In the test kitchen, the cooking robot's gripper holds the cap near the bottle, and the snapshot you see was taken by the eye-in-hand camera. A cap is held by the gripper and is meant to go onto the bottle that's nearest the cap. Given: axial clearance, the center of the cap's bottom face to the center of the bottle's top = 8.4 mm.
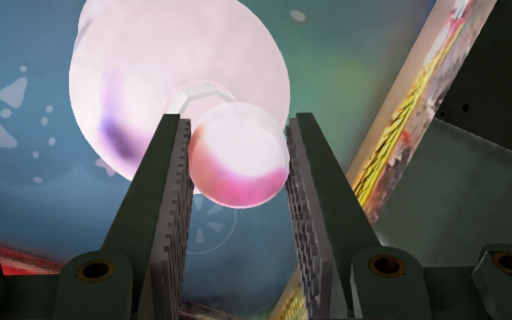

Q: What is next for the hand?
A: Swing the cap's rear end 14 deg right, pivoting on its leading end. Shift the cap 6.6 mm left and 4.3 mm up in the image. Then guide it straight on.
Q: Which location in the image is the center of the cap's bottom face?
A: (238, 147)
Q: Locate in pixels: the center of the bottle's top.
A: (210, 127)
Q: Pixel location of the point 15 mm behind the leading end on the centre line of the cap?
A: (238, 163)
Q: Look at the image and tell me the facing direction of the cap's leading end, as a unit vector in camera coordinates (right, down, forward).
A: [-0.03, -0.30, 0.95]
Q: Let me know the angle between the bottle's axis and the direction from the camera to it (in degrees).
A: 19 deg
